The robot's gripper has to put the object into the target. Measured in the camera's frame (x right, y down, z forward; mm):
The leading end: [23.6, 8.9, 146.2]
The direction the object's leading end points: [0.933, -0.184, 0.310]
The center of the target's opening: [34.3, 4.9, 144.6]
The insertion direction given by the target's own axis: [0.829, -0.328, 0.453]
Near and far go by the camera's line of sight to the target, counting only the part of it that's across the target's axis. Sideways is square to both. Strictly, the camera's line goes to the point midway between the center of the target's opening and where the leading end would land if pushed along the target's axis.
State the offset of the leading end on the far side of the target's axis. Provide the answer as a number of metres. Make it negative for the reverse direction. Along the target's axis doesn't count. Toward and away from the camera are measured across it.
+0.006
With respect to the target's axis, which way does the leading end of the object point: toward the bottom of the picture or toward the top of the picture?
down
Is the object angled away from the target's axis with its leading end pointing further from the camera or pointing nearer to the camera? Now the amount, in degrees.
nearer, 7°
